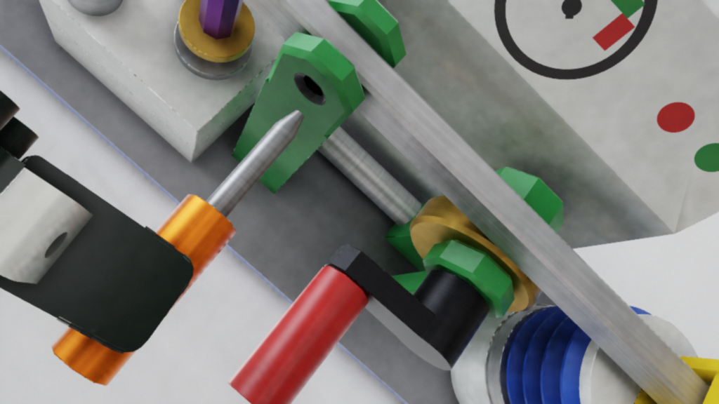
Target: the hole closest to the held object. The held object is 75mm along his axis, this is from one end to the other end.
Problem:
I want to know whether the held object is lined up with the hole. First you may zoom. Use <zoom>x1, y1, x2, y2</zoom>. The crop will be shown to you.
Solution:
<zoom>220, 50, 370, 200</zoom>
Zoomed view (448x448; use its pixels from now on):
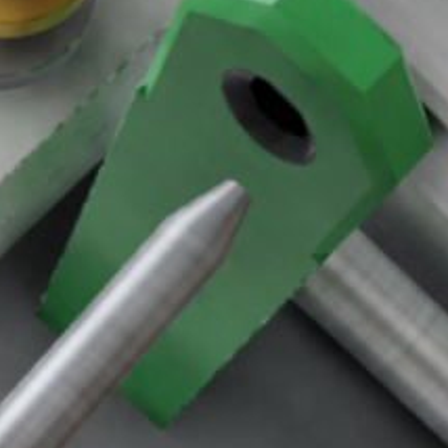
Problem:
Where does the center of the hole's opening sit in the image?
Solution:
(268, 117)
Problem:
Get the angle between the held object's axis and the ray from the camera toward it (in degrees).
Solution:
67 deg
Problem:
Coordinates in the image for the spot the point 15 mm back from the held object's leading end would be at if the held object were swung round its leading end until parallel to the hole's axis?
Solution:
(119, 312)
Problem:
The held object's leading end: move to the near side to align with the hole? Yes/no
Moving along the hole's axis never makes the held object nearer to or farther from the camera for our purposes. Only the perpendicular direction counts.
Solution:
no
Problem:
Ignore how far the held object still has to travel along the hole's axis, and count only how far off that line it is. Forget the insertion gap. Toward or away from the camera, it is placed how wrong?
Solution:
Too much toward the camera
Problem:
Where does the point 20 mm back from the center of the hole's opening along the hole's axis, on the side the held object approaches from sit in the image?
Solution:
(113, 272)
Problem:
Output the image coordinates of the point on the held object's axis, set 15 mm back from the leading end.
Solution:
(126, 319)
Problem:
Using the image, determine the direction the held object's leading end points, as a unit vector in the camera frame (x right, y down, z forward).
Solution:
[0.57, -0.75, 0.34]
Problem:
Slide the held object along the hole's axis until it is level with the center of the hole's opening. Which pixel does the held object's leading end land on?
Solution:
(293, 136)
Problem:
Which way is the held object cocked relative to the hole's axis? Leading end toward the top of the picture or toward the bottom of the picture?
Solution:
up
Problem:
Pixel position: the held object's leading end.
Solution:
(238, 192)
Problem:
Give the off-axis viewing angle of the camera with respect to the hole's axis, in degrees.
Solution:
64 deg
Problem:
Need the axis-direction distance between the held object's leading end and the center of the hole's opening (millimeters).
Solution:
7 mm
